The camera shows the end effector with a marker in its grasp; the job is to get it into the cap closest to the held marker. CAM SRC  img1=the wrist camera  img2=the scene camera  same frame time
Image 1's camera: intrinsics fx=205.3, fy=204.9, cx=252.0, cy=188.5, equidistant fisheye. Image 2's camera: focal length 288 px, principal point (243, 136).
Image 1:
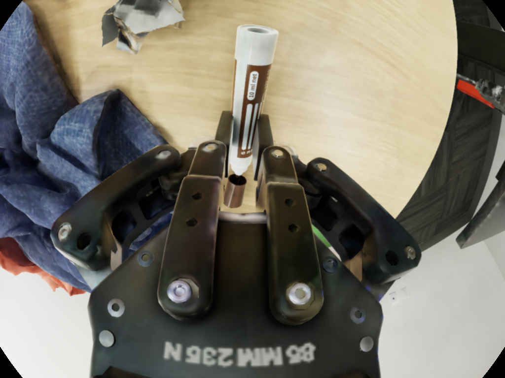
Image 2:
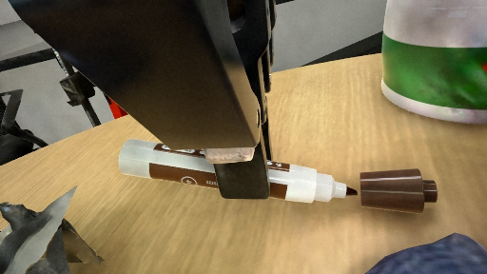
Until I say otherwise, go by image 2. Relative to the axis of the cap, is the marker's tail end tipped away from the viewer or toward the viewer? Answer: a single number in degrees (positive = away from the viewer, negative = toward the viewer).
-17
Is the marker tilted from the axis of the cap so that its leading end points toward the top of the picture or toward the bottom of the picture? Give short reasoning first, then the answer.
Leading end at (358, 193)
50 mm back along its center line: (251, 176)
If it were straight, that would be at (256, 190)
The difference has a component of 13.6 px toward the top of the picture
At about 2.02 px/mm, that's 13.6 / 2.02 = 6.7 mm
Its tail end leans asin(6.7 / 50) = 8° that way, so its leading end points toward the bottom of the picture
Answer: down
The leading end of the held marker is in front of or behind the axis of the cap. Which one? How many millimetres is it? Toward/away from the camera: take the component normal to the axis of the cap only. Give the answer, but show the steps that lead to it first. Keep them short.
Image 2: leading end at (358, 193), cap at (360, 189)
Image 1: leading end at (238, 176), cap at (237, 179)
Let g be the gap along the axis, d the offset away from image 2's camera, and s the offset downward in image 2
s ≈ 1.7 mm
In image 2 it looks 0.8 mm out along the axis: 1.0 g - 0.01 d = 0.8
In image 1 it looks 0.2 mm across the axis (right is positive): 0.63 d - 0.77 s = 0.2
Solving: g = 0.8 mm, d = 2.4 mm
Answer: 2.4 mm behind
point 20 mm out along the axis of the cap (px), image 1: (243, 158)
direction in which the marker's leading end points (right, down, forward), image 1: [-0.12, 0.53, 0.84]
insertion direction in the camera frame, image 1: [-0.25, 0.75, 0.62]
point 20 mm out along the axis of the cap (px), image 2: (315, 188)
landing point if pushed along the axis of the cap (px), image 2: (360, 193)
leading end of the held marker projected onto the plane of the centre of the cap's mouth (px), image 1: (238, 177)
